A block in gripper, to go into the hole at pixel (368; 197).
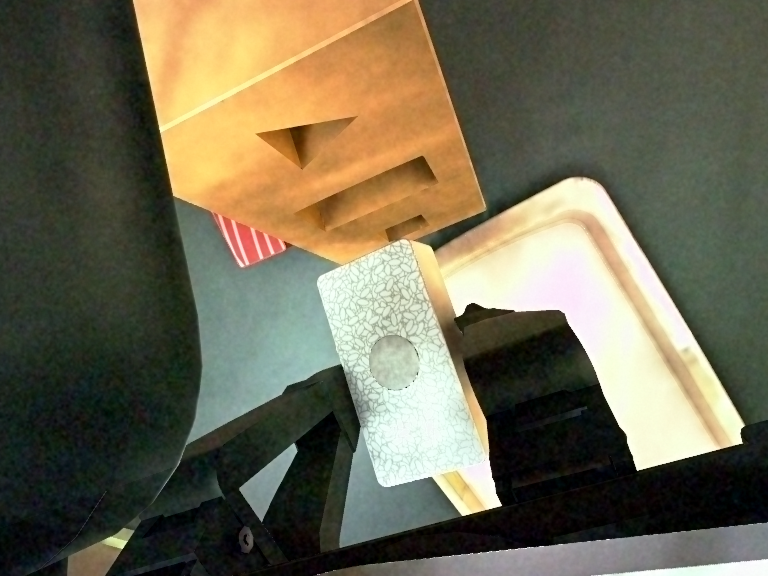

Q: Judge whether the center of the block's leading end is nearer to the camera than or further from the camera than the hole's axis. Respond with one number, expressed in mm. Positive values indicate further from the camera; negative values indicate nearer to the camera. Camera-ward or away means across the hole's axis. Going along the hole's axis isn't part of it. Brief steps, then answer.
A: Leading end at (372, 259), hole at (368, 197)
Gap along the axis ≈ 15.1 mm
Pushed straight in, it lands at (358, 218)
Its miss has a component of 16.9 px further from the camera
Scale that way ≈ 1.07 px/mm
Offset = 16.9 / 1.07 = 15.8 mm
So: 15.8

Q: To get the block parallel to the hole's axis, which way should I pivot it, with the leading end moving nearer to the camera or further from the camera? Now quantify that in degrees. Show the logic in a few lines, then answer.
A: If it were straight, the block would be seen about 76° from end-on
It's seen about 76° from end-on
Its tail end leans 76 - 76 = 0°
So: 0°

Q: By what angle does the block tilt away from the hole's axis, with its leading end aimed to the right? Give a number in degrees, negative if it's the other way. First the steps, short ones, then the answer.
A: Leading end at (372, 259)
50 mm back along its center line: (421, 404)
If it were straight, that would be at (422, 404)
The difference has a component of 0.6 px to the left
At about 3.15 px/mm, that's 0.6 / 3.15 = 0.2 mm
Its tail end leans asin(0.2 / 50) = 0° that way
So: 0

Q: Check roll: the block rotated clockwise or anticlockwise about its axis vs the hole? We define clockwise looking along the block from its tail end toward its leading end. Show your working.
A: Across its leading end, its midline runs from (330, 278) to (418, 238)
Matched to the hole, that would run from (326, 277) to (420, 240)
So it's rolled about 10° anticlockwise
So: anticlockwise

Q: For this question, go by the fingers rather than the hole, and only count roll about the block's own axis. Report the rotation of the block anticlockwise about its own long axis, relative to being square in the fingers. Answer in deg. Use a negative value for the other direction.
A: 9

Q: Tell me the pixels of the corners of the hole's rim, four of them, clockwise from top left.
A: (291, 213), (422, 154), (438, 182), (325, 231)

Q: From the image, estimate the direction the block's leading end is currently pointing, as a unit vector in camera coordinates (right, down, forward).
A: [-0.31, -0.93, 0.18]

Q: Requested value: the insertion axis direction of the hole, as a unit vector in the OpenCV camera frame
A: [-0.32, -0.93, 0.19]

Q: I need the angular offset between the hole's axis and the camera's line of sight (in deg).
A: 69°

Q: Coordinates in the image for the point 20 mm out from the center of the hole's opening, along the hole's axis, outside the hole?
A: (389, 256)

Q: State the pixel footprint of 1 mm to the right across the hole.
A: 3.2
